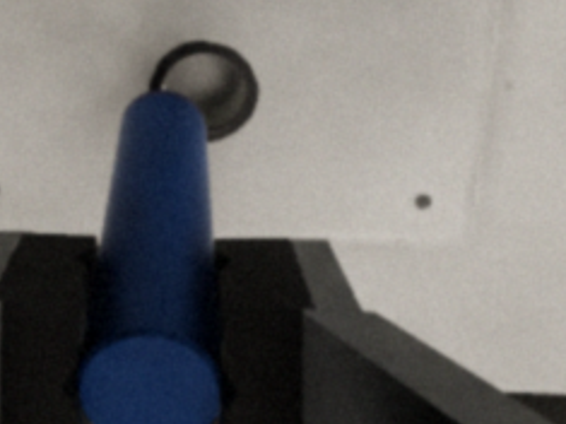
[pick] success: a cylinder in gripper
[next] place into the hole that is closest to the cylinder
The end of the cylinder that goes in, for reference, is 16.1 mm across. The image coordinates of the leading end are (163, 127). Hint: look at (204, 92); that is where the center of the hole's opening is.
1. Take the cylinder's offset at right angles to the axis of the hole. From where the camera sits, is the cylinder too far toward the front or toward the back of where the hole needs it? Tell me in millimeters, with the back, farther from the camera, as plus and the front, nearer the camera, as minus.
+1.6 mm
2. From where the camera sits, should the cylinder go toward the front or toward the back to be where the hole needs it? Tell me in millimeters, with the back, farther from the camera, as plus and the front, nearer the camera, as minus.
-1.6 mm
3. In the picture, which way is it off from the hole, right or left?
left
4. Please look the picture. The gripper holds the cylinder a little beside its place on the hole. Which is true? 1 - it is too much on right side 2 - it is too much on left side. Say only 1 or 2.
2
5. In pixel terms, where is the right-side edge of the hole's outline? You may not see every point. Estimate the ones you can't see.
(247, 92)
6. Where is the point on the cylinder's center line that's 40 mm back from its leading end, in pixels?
(153, 311)
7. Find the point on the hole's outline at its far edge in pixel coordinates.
(204, 131)
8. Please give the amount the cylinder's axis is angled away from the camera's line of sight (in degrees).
32°
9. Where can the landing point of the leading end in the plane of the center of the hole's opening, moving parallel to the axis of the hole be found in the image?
(164, 100)
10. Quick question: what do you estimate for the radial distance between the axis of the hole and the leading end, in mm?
8.2 mm
